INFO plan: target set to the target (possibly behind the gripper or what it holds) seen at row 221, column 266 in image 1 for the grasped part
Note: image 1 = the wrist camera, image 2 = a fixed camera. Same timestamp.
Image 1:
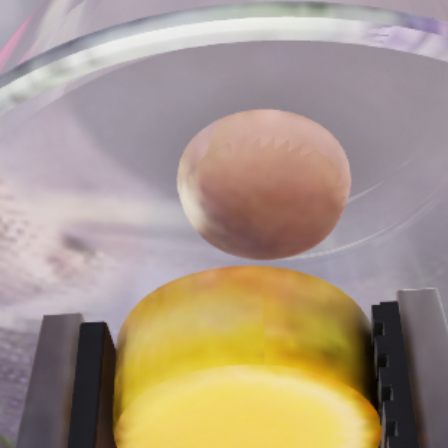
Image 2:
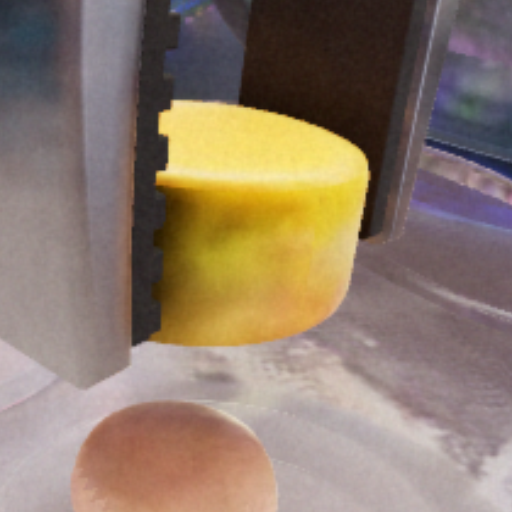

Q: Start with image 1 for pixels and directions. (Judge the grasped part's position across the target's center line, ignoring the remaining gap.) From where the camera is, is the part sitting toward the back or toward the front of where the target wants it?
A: back
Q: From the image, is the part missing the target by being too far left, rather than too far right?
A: Yes
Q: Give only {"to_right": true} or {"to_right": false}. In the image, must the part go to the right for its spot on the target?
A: {"to_right": true}
